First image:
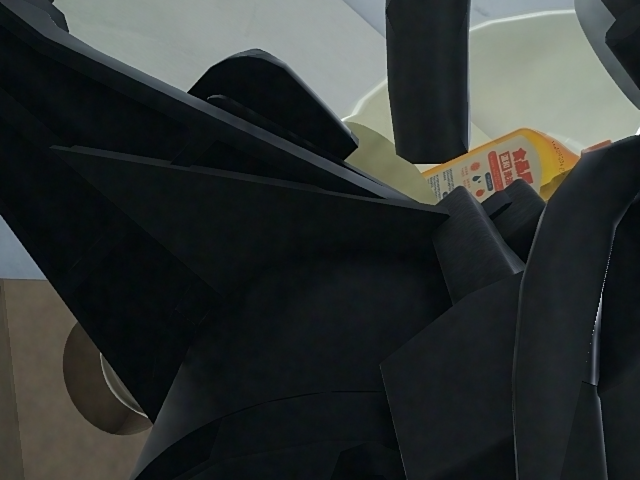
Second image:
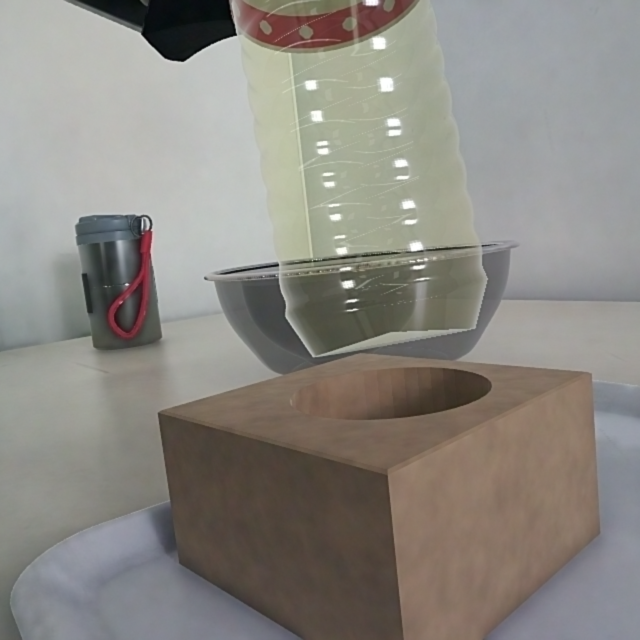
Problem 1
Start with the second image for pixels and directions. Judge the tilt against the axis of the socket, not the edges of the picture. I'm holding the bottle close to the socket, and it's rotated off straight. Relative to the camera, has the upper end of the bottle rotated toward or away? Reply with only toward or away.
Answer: away

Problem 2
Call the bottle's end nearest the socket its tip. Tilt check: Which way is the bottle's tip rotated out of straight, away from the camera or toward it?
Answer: The tip is rotated 11° toward the camera.

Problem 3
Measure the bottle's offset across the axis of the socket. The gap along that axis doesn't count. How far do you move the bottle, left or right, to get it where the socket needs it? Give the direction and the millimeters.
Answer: 2.3 mm left

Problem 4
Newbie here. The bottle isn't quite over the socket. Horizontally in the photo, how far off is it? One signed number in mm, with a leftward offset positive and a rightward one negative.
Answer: -2.3 mm

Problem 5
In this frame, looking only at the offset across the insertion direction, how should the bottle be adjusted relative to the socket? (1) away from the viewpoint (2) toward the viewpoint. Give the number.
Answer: 1

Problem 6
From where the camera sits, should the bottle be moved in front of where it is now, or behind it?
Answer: behind

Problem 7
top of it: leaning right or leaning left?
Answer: left
